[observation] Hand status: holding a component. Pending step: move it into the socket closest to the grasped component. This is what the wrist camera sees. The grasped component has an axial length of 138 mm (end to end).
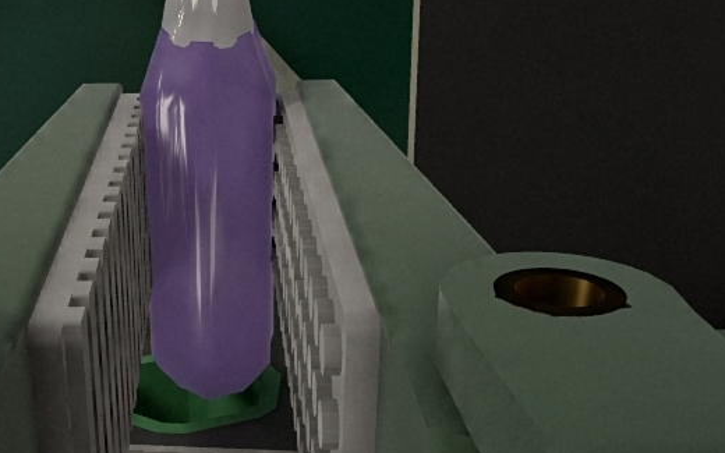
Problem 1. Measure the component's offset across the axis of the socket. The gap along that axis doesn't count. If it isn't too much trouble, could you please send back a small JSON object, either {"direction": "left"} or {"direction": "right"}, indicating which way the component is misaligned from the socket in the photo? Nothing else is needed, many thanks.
{"direction": "right"}
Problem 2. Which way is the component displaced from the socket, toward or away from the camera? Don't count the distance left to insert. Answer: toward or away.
toward
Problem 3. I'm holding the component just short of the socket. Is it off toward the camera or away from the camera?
It's off toward the camera.
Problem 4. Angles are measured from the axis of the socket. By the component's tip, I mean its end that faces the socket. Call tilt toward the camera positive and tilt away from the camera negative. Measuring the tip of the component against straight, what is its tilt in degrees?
-16°
